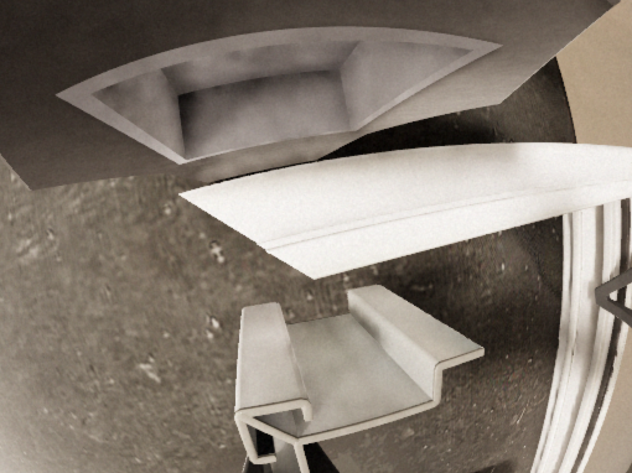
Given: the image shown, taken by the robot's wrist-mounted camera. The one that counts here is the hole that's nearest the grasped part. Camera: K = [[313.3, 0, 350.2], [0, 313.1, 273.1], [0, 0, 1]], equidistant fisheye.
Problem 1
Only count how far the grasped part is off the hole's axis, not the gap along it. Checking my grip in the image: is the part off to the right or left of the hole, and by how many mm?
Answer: Right, 3 mm
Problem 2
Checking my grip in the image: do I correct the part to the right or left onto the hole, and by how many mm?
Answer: Left, 3 mm
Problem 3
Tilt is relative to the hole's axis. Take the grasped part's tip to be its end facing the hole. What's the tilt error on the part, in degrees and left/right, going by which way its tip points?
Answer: 5.1° right
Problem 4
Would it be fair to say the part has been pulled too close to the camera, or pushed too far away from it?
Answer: pushed
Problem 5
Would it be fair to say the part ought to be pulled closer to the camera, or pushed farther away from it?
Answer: pulled
